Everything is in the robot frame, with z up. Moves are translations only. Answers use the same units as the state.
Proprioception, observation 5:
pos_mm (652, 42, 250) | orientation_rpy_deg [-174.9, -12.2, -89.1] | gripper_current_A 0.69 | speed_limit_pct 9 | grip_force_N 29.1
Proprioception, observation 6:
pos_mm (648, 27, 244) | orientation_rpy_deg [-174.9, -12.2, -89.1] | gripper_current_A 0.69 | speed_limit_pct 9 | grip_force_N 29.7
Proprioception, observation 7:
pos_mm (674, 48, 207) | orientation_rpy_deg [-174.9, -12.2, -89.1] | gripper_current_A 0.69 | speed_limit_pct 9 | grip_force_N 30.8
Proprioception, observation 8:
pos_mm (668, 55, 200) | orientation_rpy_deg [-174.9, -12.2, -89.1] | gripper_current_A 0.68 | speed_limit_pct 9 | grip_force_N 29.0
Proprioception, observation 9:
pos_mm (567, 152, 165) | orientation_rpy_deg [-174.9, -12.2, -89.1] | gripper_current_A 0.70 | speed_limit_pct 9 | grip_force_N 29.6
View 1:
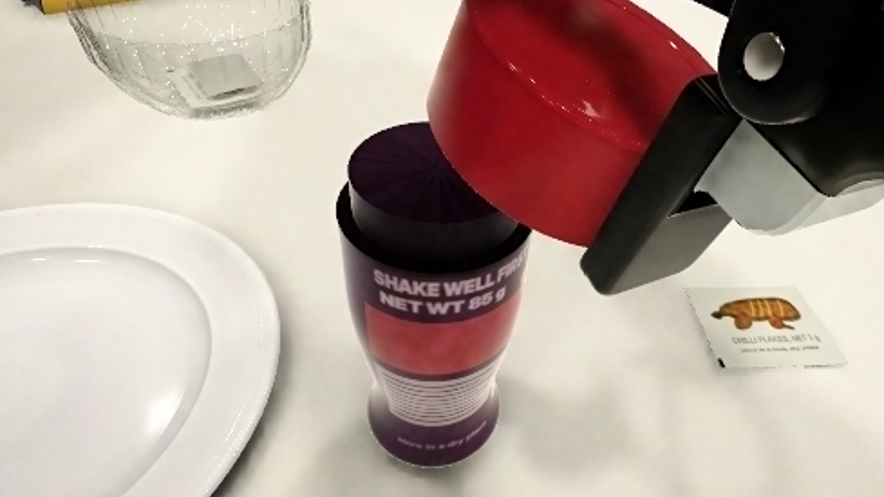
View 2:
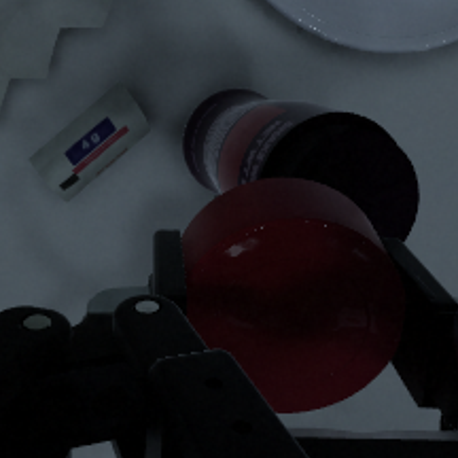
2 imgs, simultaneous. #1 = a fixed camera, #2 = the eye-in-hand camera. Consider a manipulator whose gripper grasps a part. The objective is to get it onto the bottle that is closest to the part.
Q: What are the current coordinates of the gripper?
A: (567, 152, 165)
